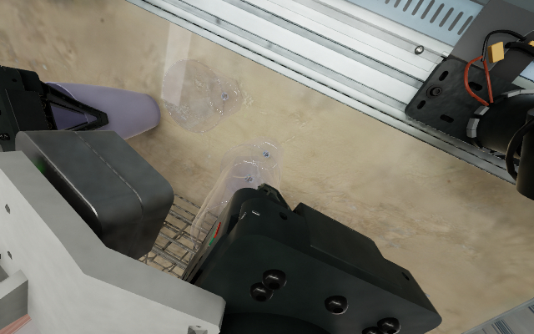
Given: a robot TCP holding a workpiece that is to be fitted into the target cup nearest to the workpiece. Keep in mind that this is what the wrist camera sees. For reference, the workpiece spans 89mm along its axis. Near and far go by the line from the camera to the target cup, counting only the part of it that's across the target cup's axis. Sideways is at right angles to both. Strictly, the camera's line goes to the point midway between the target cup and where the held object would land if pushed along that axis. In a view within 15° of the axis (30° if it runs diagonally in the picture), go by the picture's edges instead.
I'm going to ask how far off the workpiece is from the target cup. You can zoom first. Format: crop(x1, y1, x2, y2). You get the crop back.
crop(180, 110, 310, 240)
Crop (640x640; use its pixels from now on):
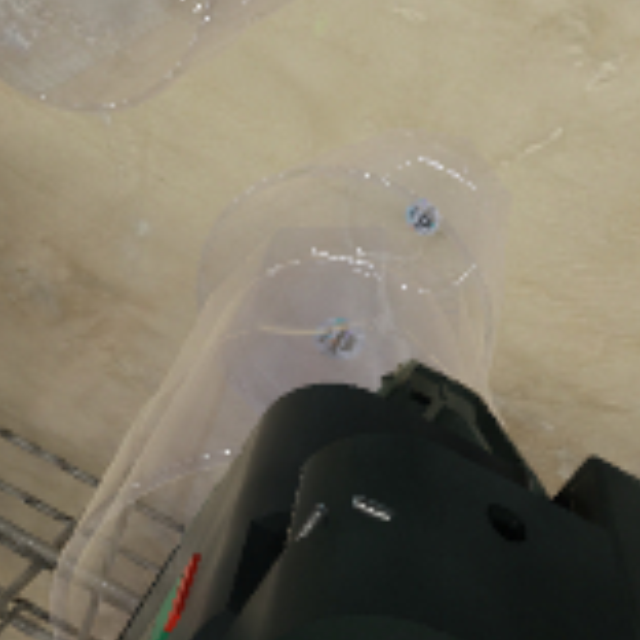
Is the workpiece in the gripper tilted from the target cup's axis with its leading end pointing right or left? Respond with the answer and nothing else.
left
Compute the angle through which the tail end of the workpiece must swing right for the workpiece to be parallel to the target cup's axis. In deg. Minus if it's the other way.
-17.8
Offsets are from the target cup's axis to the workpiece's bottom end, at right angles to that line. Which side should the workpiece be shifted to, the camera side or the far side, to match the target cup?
The far side, 5 mm.
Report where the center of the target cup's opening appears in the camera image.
(338, 320)
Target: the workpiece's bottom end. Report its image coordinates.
(339, 331)
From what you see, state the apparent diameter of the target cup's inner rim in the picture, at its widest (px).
297
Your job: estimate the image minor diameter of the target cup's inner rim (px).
253
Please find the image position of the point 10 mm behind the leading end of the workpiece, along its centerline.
(337, 355)
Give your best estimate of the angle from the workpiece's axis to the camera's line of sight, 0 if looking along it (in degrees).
34.5
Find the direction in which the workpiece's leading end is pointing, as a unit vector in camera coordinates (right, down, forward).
[-0.02, -0.52, 0.86]
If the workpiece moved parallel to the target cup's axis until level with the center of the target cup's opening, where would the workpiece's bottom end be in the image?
(355, 311)
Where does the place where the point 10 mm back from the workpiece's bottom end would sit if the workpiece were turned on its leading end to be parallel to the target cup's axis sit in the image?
(325, 349)
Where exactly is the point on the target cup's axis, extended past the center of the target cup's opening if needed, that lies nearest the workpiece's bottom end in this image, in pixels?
(321, 340)
